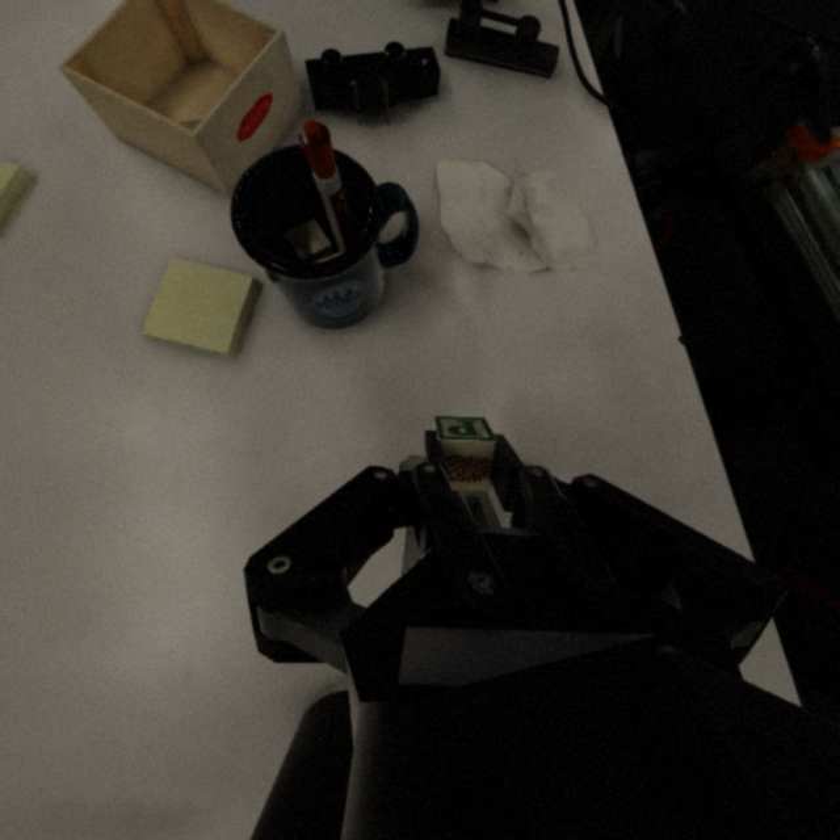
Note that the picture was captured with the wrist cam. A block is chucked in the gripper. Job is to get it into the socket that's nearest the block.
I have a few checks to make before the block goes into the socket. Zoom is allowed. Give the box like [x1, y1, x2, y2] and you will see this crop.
[370, 400, 540, 570]
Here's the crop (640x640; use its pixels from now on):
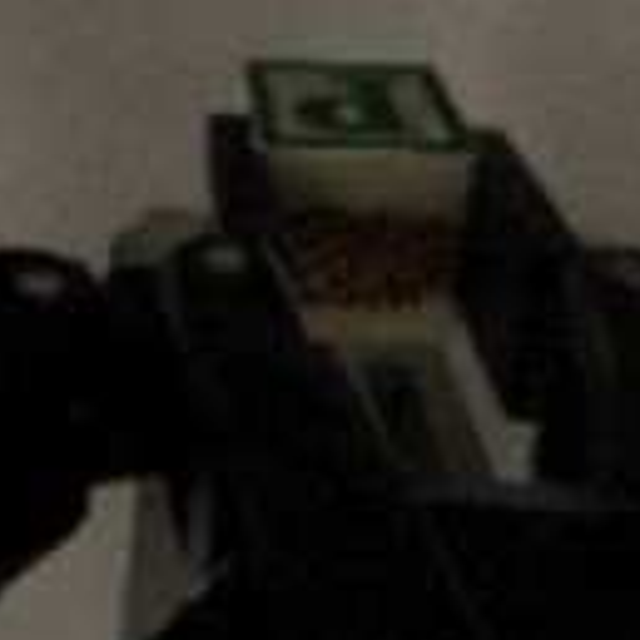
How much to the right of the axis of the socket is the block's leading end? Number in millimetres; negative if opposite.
-0.5
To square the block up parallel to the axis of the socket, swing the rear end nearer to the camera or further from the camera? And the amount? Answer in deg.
6° further
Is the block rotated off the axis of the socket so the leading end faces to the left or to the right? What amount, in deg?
1° right
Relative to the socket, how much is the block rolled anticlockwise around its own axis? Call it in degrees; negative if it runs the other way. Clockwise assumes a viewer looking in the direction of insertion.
1
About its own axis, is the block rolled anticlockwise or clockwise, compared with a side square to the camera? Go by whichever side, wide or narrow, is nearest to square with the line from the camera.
Anticlockwise
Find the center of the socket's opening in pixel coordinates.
(319, 413)
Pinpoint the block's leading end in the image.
(332, 285)
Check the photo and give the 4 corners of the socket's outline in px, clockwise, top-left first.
(204, 349), (408, 363), (453, 489), (212, 473)
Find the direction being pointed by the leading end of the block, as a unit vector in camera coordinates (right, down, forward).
[-0.05, 0.92, 0.39]
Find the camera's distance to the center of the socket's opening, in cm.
19.7 cm
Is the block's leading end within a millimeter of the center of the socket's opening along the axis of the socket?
No
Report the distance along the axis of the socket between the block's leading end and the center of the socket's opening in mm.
20.9 mm
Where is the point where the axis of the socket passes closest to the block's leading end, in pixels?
(335, 288)
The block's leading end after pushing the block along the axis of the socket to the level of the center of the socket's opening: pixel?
(316, 410)
